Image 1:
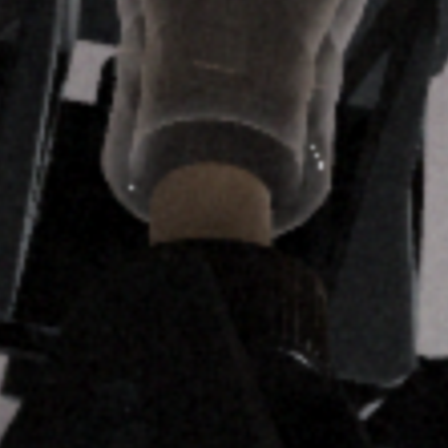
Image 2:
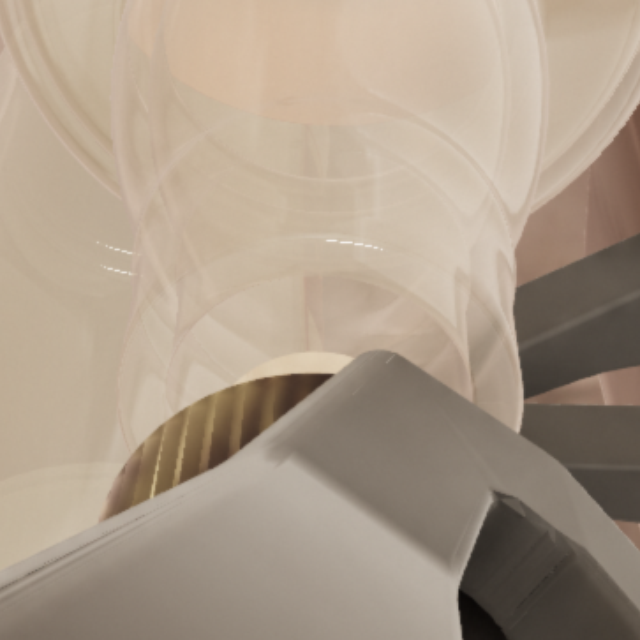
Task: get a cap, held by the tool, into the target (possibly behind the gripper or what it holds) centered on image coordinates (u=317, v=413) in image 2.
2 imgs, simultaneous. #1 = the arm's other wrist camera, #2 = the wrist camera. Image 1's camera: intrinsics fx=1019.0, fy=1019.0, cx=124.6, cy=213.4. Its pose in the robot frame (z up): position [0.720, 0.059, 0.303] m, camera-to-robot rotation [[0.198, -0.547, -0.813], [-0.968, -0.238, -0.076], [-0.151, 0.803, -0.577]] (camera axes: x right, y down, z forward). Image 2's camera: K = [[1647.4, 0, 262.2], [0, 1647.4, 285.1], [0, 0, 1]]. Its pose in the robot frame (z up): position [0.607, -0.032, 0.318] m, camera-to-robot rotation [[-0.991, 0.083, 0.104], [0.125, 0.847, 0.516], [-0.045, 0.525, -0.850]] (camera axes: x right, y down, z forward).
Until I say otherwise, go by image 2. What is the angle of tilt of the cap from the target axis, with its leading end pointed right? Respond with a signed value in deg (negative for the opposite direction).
-1

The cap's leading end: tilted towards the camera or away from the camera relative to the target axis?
Away

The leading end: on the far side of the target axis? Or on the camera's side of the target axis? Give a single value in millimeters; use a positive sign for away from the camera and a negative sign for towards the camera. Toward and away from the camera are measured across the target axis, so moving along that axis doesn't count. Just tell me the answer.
0

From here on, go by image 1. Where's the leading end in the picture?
(210, 194)

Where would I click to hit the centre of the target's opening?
(214, 178)

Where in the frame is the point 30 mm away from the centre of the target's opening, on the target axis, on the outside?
(187, 383)

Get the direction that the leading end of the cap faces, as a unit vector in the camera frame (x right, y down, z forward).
[0.06, -0.83, 0.55]

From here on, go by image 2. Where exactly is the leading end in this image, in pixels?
(316, 439)

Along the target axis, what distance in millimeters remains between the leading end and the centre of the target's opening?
3 mm

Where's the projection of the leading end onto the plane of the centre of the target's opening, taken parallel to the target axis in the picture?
(316, 415)

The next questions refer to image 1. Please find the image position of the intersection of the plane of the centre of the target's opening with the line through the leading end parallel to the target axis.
(213, 177)

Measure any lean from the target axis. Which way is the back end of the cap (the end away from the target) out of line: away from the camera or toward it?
Away from the camera
